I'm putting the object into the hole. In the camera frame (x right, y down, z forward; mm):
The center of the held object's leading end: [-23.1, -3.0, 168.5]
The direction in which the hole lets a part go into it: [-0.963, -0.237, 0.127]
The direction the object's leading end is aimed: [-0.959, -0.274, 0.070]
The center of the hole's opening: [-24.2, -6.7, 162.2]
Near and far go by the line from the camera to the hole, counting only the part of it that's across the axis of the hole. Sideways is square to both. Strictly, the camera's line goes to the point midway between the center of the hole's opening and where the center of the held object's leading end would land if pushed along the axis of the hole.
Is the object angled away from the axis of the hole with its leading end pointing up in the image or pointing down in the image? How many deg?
up, 2°
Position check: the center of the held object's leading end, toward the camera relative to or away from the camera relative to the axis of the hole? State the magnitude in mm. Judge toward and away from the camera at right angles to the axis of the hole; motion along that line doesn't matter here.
away, 6.5 mm
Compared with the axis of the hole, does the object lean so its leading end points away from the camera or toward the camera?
toward
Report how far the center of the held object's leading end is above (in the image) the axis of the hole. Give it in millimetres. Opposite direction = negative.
-3.3
